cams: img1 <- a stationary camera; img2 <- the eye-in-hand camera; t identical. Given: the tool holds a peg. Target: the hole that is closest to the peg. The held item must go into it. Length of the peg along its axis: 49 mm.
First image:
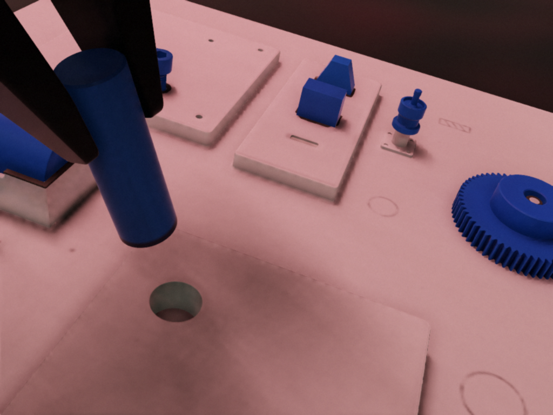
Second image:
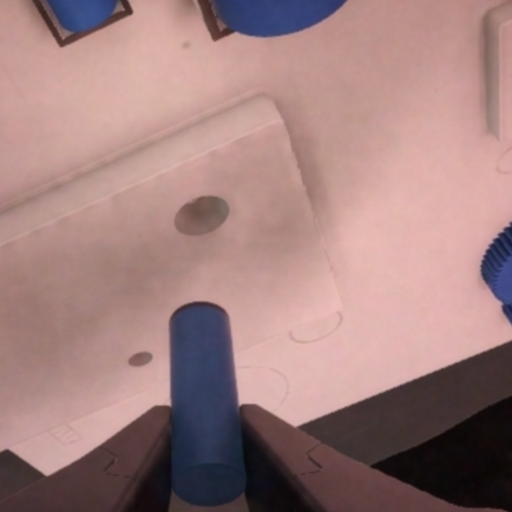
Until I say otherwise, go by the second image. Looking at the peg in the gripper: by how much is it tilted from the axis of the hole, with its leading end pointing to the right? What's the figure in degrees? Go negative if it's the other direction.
10
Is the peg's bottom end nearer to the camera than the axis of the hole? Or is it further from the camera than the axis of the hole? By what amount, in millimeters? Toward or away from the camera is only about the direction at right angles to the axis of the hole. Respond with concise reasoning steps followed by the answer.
The second image: leading end at (199, 322), hole at (202, 216)
The first image: leading end at (148, 227), hole at (176, 300)
Let g be the gap along the axis, d the offset away from the second image's camera, and s the offset to the right in the second image
s ≈ -10.6 mm
In the second image it looks 25.4 mm out along the axis: 0.76 g + 0.65 d + 0.02 s = 25.4
In the first image it looks 19.1 mm out along the axis: 0.65 g - 0.35 d + 0.68 s = 19.1
Solving: g = 37.9 mm, d = -4.9 mm
Answer: Nearer, 4.9 mm
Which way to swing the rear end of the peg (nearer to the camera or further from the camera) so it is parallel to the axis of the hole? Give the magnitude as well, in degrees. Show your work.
If it were straight, the peg would be seen about 57° from end-on
It's seen about 45° from end-on
Its rear end leans 57 - 45 = 12° nearer to the camera, so its leading end points further from the camera
Answer: Further, 12°
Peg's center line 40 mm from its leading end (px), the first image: (102, 102)
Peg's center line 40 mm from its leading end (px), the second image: (207, 450)
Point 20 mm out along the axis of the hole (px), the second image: (221, 267)
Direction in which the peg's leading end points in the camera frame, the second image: [-0.01, -0.64, 0.77]
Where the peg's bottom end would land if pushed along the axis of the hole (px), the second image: (164, 218)
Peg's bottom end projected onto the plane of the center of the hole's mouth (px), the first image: (144, 316)
